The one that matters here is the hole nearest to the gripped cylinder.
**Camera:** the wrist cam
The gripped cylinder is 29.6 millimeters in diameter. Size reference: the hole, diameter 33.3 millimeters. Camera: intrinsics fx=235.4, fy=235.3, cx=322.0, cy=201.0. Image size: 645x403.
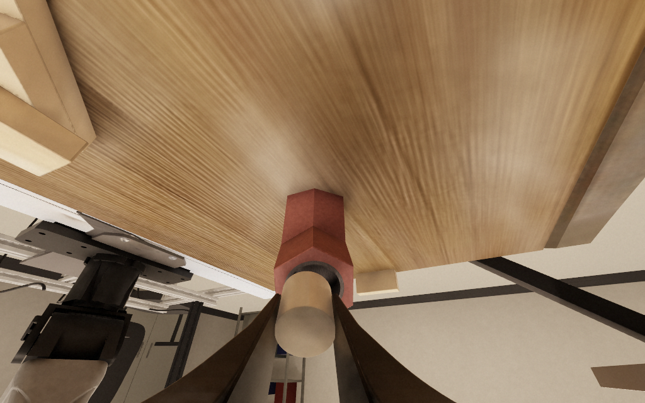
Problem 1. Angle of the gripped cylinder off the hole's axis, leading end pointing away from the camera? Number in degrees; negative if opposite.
0
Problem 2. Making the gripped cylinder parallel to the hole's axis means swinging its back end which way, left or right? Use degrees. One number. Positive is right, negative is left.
1
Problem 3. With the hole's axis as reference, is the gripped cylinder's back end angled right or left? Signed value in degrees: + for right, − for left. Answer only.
-1
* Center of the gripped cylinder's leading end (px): [307, 292]
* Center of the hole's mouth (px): [314, 288]
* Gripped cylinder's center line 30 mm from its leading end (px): [305, 332]
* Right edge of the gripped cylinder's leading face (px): [331, 292]
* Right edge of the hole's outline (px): [340, 288]
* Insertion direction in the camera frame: [-0.04, -0.24, 0.97]
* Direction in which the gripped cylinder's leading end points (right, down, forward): [-0.03, -0.25, 0.97]
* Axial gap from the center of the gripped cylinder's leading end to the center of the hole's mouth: 7.2 mm
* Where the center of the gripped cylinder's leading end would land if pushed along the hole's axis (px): [307, 285]
